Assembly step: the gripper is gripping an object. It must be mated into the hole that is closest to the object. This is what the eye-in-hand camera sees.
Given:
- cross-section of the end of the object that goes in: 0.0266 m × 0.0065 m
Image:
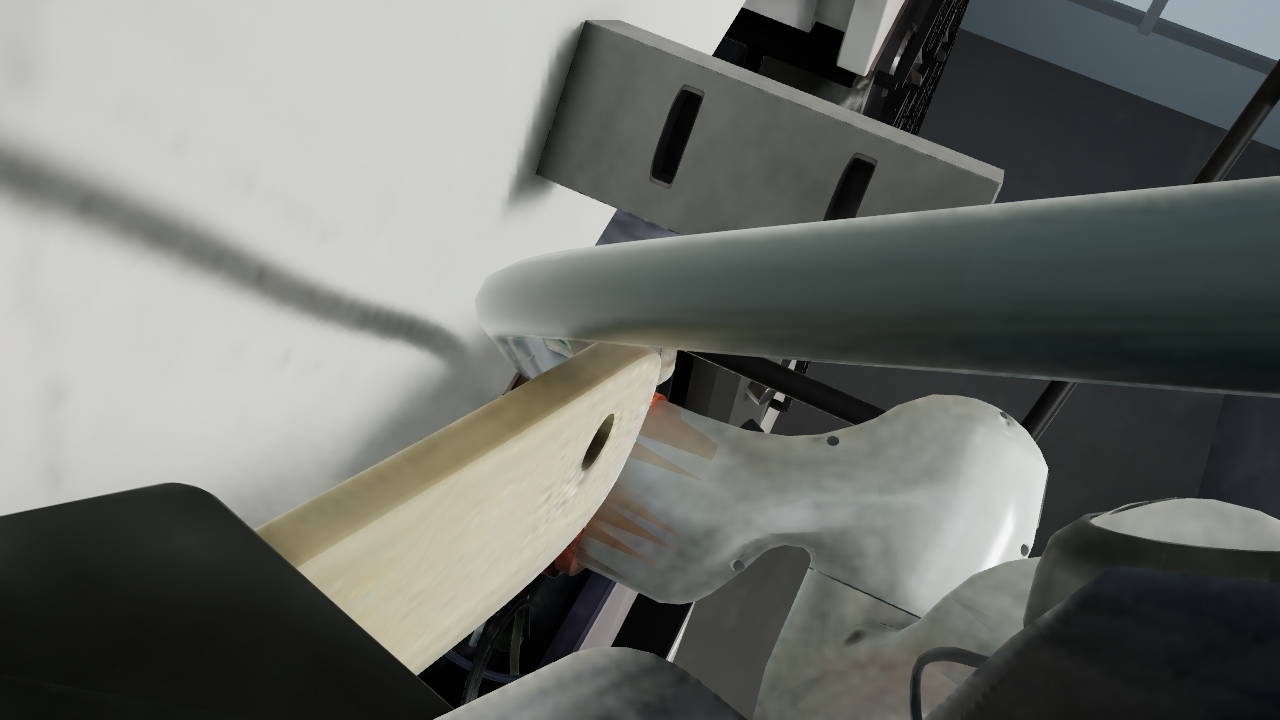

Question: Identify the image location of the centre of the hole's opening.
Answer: (844, 204)

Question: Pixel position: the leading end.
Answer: (622, 417)

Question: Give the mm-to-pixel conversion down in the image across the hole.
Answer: 3.5

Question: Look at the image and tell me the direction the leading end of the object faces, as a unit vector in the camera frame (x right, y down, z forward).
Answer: [0.35, -0.20, 0.91]

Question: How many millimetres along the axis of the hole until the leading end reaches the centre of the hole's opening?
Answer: Hard to tell when looking along the axis: roughly 208 to 248 mm. A side view would settle it.

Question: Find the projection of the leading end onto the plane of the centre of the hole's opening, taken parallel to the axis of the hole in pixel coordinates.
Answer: (846, 195)

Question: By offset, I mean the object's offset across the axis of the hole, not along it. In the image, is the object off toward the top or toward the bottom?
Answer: Top

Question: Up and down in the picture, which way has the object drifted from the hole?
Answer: Up

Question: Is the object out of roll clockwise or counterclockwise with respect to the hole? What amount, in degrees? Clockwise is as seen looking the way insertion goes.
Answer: Clockwise, 2.1 degrees

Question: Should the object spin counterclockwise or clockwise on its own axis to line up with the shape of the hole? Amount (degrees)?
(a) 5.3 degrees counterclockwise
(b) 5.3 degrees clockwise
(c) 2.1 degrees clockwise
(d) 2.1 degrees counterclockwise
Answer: d

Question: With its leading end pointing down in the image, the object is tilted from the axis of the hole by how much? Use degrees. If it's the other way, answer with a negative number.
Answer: 1.9

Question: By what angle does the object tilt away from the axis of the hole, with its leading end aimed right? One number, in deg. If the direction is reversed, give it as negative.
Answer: 4.7

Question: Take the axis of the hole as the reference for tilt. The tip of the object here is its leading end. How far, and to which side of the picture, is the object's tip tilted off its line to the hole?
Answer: 4.7° to the right
